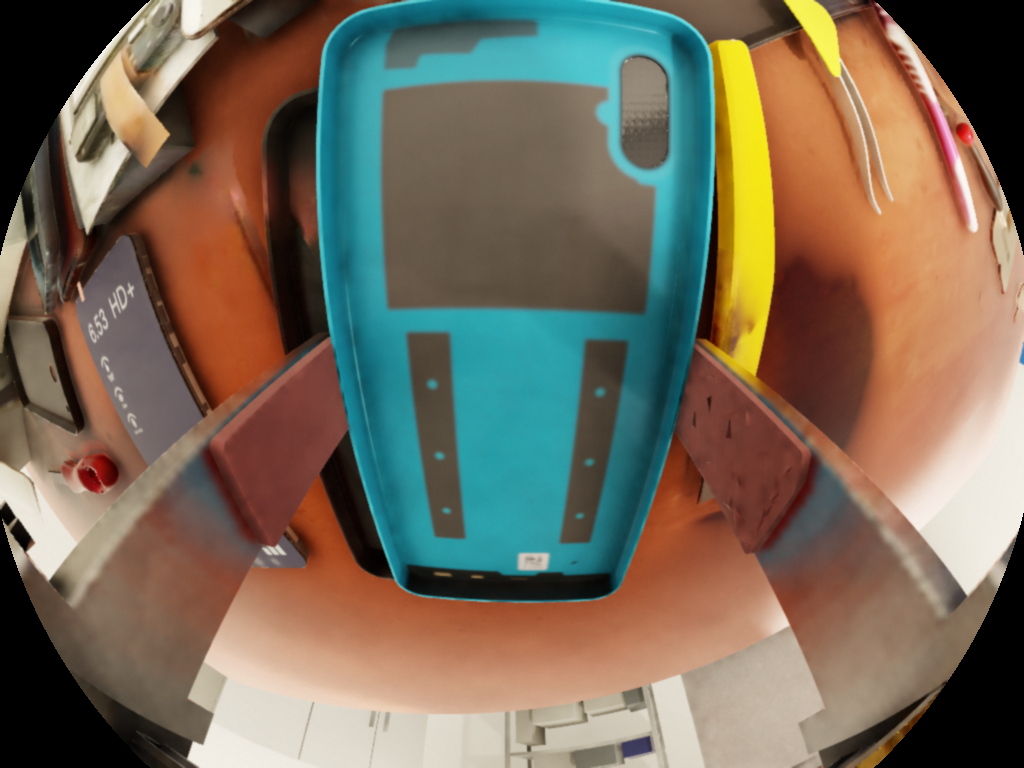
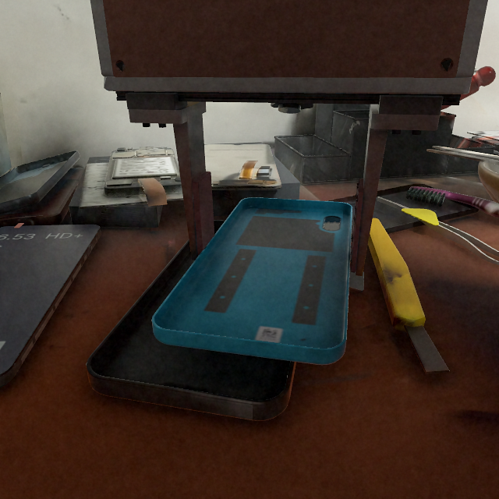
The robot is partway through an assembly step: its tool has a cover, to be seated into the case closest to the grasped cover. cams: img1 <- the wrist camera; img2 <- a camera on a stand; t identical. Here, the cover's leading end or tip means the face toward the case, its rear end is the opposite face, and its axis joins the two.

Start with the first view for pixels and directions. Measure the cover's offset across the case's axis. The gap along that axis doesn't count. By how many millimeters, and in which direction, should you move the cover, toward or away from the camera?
17.0 mm away from the camera
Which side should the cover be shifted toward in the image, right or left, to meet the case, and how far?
Left, 18.7 mm
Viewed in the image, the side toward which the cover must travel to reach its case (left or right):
Left
